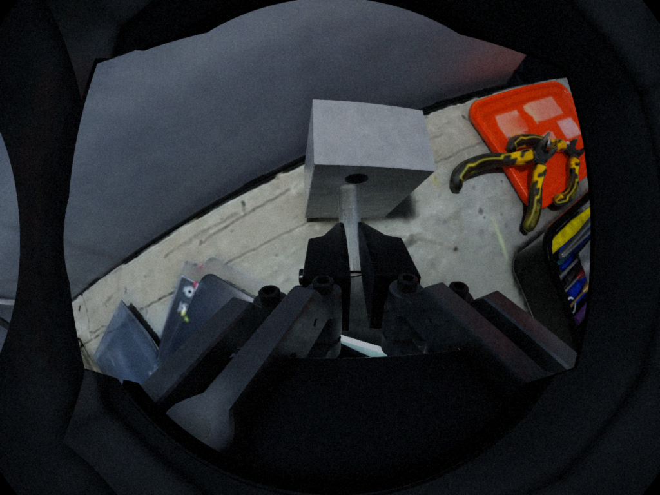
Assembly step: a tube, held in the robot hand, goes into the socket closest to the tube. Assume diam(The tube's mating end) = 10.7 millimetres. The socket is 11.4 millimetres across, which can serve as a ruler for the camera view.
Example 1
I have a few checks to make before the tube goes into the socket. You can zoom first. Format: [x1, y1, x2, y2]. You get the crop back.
[270, 170, 400, 300]
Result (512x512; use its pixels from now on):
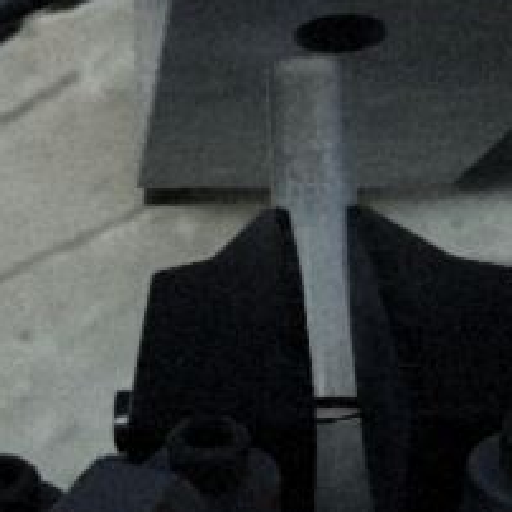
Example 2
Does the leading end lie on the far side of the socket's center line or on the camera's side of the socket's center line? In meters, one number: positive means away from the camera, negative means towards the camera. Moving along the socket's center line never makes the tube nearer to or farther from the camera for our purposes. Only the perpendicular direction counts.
0.0080
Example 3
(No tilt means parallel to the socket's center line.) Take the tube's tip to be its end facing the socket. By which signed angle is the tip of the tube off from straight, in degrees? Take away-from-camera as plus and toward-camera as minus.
+6°
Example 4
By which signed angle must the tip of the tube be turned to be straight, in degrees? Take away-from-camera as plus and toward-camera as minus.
-6°
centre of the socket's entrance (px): x=340, y=34
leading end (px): x=307, y=70
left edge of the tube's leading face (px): x=265, y=73
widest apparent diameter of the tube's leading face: 84 px
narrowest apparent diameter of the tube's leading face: 40 px
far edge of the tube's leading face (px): x=309, y=90
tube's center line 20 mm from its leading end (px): x=315, y=216
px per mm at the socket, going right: 8.2
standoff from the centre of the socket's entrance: 0.0011 m
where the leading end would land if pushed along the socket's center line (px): x=306, y=62
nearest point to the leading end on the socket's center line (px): x=341, y=42
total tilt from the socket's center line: 6°
